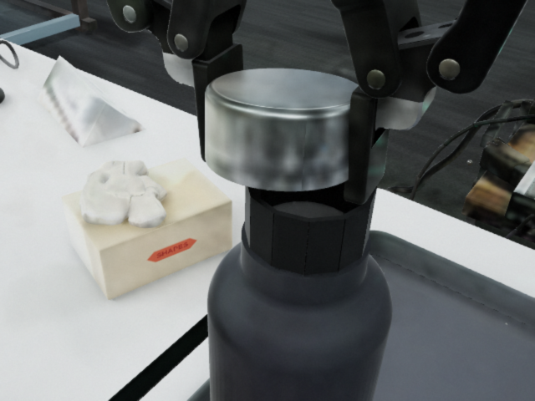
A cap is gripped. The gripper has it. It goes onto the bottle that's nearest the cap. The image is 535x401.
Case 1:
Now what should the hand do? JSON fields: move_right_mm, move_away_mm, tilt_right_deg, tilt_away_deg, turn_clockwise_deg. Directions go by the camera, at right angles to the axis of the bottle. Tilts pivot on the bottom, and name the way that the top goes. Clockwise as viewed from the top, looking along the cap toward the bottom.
{"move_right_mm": 10.0, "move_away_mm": 1.1, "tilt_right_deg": 0, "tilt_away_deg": -9, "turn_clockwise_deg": 0}
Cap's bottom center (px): (282, 158)
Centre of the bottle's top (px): (311, 181)
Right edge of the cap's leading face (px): (359, 163)
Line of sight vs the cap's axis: 67.7°
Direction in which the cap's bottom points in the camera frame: [-0.04, 0.89, 0.45]
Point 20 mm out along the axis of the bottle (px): (316, 128)
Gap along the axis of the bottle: 8.8 mm
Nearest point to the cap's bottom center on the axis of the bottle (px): (313, 159)
